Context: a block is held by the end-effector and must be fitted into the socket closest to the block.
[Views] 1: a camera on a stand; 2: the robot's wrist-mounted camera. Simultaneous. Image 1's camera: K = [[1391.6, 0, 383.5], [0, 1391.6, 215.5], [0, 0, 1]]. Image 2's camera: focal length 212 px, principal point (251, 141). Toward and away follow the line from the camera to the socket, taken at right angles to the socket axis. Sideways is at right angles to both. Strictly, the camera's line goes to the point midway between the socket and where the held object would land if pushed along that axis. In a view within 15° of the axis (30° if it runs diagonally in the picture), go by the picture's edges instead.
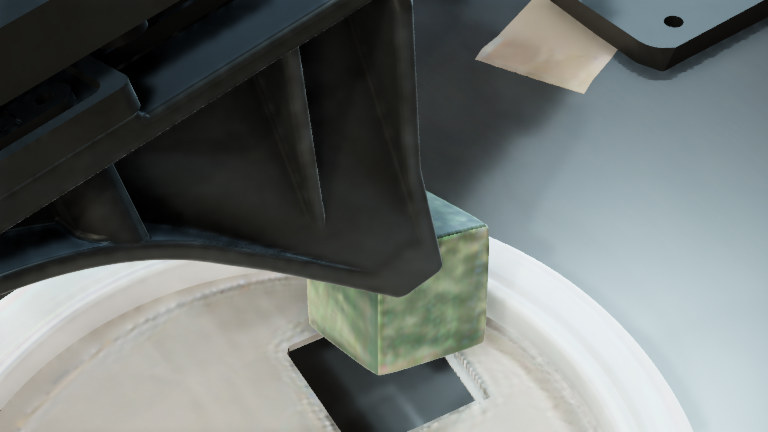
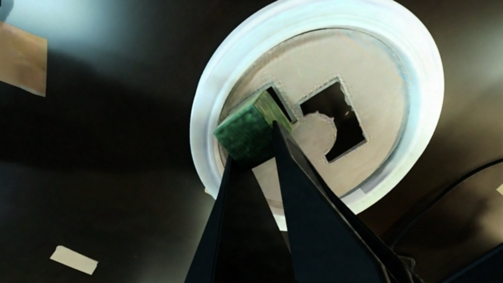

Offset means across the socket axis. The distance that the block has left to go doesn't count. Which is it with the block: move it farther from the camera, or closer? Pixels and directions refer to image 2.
Move it farther from the camera, 3.1 mm.
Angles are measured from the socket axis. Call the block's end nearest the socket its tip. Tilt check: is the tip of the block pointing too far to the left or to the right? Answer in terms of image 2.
right
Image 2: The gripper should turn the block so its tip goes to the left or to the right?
So the tip goes to the left.
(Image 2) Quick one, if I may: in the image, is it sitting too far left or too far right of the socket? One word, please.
left
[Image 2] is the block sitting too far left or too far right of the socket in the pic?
too far left
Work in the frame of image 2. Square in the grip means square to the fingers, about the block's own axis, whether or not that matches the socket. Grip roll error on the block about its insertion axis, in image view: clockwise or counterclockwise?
clockwise
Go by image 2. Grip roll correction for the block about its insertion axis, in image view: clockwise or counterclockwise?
counterclockwise
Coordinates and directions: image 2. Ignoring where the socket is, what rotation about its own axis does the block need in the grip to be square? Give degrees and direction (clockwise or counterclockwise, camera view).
2° counterclockwise
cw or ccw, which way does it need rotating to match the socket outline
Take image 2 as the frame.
cw
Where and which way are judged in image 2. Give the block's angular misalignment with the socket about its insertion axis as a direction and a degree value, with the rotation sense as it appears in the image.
anticlockwise 4 deg
